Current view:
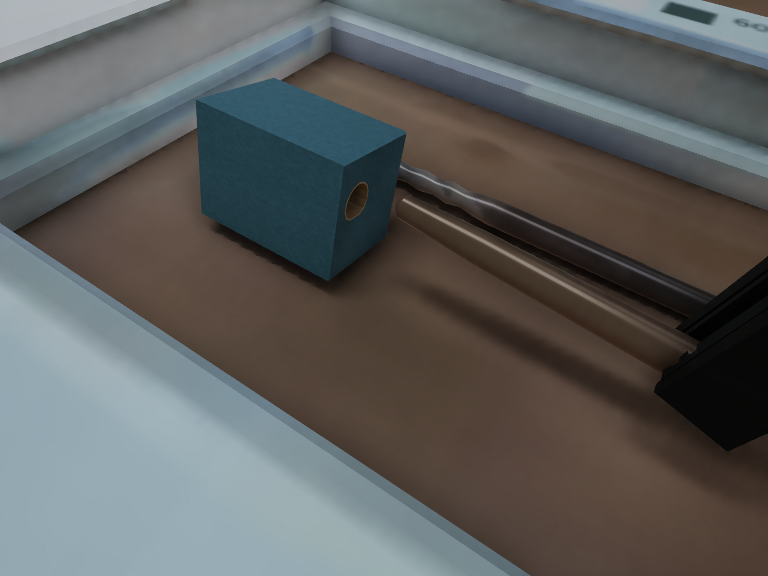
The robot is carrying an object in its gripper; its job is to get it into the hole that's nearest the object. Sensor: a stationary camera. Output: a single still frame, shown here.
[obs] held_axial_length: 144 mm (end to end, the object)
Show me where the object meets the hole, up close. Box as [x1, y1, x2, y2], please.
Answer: [280, 60, 540, 320]
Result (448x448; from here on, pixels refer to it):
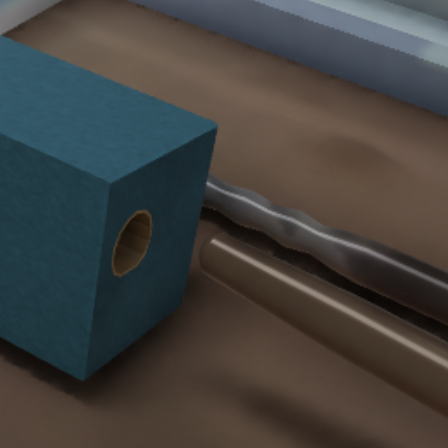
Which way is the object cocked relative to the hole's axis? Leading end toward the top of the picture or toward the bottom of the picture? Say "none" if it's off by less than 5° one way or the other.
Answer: none
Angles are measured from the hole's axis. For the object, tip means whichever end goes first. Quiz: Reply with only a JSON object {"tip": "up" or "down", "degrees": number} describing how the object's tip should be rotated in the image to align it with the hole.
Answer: {"tip": "down", "degrees": 4}
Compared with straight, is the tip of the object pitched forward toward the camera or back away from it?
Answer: The tip is pitched forward toward the camera.
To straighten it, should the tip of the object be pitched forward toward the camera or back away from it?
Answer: The tip should be pitched back away from the camera.
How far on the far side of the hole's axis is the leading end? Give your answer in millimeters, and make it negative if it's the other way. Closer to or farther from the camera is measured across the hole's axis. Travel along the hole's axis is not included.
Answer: 0.0
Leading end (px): (203, 247)
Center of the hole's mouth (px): (133, 243)
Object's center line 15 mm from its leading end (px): (302, 301)
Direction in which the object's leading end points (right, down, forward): [-0.83, -0.50, 0.26]
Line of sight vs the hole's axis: 65°
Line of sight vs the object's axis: 72°
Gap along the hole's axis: 9.4 mm
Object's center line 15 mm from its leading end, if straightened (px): (305, 293)
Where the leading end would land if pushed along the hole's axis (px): (143, 220)
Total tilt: 5°
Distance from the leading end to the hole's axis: 3.4 mm
